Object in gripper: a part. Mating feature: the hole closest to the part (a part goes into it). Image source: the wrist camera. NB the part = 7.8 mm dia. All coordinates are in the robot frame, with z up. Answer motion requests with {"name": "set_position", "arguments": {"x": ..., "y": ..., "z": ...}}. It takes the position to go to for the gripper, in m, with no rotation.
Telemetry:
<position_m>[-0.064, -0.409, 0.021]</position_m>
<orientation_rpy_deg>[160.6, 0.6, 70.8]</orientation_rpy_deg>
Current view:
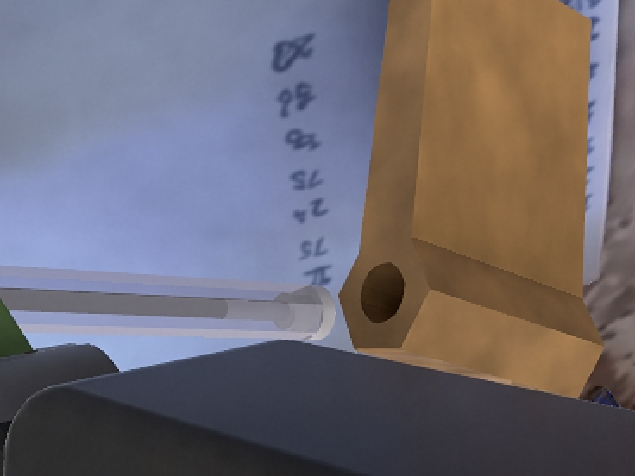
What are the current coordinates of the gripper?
[-0.064, -0.409, 0.021]
